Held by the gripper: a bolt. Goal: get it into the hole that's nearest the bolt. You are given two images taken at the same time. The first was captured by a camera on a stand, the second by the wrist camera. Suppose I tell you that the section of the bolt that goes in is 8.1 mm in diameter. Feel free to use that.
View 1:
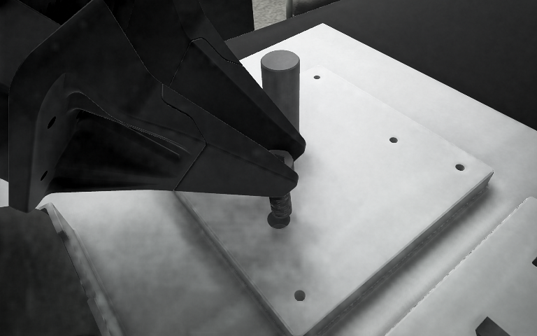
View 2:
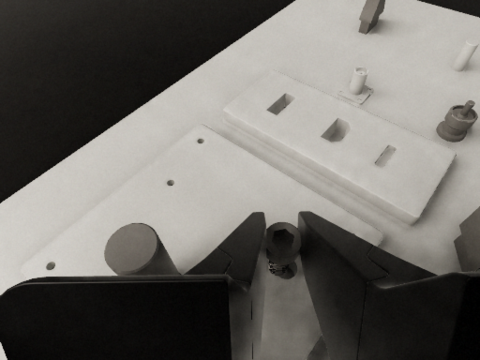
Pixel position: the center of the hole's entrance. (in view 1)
[278, 218]
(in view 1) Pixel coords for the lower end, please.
[281, 210]
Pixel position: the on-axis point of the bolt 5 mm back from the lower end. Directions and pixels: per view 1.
[280, 203]
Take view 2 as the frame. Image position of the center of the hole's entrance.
[286, 267]
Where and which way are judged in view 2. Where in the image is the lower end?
[277, 265]
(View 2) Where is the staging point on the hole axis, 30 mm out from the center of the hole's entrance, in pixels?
[292, 234]
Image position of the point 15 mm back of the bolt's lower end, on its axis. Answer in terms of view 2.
[280, 252]
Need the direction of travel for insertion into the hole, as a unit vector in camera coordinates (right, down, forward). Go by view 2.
[0.04, 0.59, 0.81]
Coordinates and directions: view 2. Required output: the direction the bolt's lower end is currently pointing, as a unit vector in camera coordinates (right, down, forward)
[0.04, 0.54, 0.84]
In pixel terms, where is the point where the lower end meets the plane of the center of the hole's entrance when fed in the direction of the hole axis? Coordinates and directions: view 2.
[277, 266]
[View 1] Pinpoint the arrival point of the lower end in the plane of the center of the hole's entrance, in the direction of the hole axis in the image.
[281, 212]
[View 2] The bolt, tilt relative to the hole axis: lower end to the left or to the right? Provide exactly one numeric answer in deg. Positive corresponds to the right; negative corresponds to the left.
-1
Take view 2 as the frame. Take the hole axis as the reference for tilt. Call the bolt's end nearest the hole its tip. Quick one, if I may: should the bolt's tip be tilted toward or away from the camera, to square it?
Toward
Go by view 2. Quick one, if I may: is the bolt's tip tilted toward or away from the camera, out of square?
Away
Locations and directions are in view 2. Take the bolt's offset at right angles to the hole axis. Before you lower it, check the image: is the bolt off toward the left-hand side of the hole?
Yes
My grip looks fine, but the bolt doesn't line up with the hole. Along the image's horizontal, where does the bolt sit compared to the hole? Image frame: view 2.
To the left of it.
